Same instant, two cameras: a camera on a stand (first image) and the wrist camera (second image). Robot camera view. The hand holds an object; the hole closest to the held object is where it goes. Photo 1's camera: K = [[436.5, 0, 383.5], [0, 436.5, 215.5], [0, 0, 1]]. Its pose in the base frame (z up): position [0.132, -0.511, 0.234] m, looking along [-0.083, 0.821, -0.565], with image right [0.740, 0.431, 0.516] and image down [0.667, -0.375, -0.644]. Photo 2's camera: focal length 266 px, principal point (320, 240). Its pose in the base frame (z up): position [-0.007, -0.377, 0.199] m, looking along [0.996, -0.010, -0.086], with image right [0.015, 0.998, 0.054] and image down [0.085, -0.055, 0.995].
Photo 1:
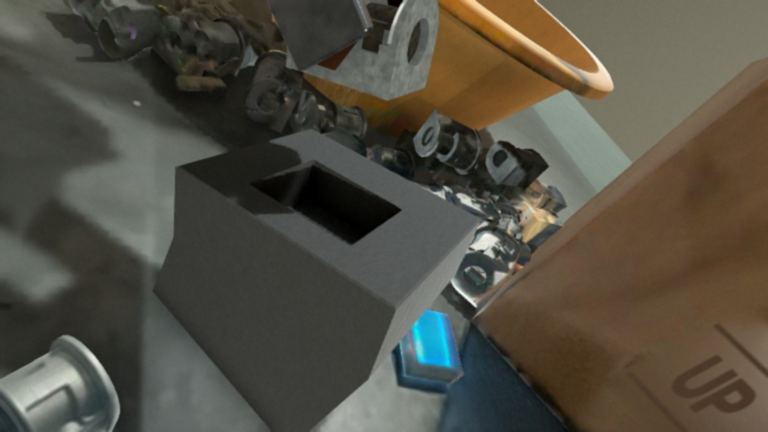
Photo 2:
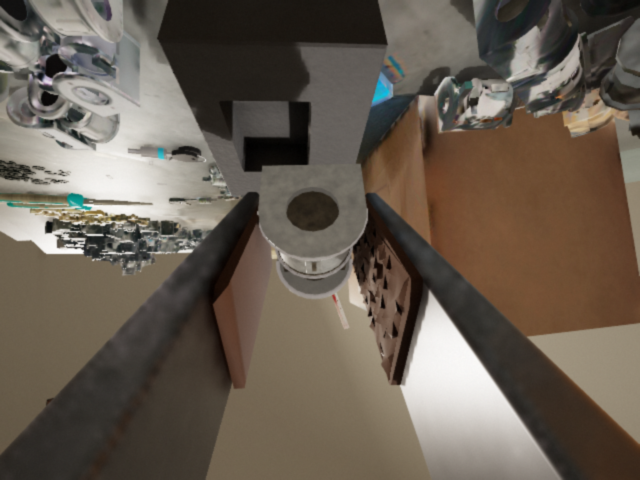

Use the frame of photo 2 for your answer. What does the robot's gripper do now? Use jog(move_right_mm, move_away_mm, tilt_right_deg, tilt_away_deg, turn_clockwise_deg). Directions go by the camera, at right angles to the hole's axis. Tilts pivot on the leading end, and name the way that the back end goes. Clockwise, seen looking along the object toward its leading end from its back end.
jog(-15.5, 10.2, 1, 5, 3)
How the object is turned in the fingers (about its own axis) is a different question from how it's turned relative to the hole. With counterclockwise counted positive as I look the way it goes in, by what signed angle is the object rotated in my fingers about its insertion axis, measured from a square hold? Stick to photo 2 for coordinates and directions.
2°
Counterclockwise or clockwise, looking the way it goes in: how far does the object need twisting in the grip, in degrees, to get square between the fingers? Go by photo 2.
clockwise, 2 degrees
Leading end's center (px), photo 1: (358, 77)
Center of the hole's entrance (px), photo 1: (329, 197)
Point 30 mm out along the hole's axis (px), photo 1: (350, 112)
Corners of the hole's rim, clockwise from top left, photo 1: (248, 183), (313, 159), (403, 209), (350, 246)
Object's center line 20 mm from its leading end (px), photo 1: (368, 11)
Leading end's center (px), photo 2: (312, 202)
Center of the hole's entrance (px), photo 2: (271, 142)
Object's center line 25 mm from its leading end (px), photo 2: (314, 270)
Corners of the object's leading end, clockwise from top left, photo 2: (262, 165), (360, 163), (348, 228), (279, 230)
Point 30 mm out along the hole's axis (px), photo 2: (270, 203)
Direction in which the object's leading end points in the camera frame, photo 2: [-0.03, -0.88, 0.47]
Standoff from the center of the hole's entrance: 35.6 mm
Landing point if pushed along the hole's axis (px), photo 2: (309, 125)
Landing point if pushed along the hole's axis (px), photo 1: (335, 172)
